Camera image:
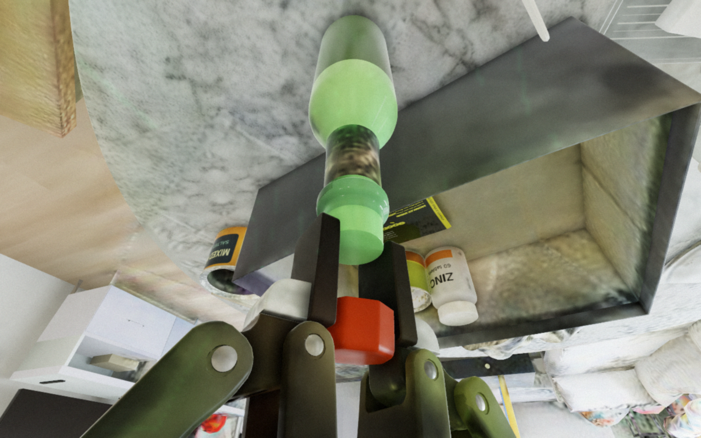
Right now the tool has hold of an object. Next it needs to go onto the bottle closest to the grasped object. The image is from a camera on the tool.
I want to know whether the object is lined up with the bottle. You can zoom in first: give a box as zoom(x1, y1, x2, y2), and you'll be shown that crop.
zoom(270, 230, 460, 420)
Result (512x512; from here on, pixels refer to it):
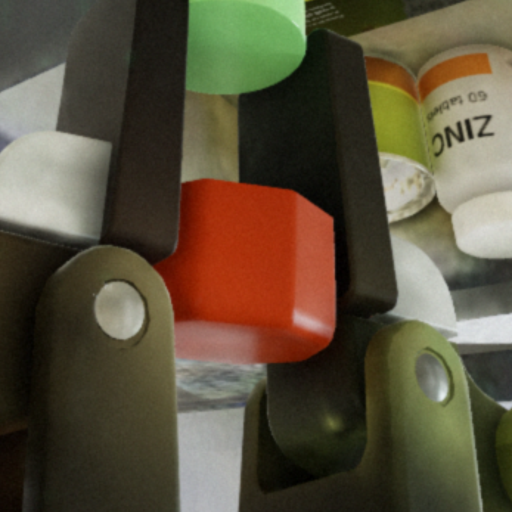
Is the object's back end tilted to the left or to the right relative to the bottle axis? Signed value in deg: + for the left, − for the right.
3
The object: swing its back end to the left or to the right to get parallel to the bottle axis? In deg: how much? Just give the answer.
Right, 3°
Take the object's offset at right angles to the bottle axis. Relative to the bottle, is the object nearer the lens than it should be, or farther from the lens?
Farther
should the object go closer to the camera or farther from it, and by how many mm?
closer to the camera, 2.8 mm
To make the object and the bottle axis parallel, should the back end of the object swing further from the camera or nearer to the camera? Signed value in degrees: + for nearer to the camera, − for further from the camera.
5
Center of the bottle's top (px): (222, 51)
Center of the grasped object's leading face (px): (227, 218)
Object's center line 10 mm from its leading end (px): (222, 309)
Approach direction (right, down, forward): [0.01, -0.76, 0.65]
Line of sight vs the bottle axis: 55°
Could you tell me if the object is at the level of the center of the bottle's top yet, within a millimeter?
No
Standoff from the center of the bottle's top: 21.5 mm
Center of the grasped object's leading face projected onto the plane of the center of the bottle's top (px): (227, 63)
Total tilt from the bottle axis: 5°
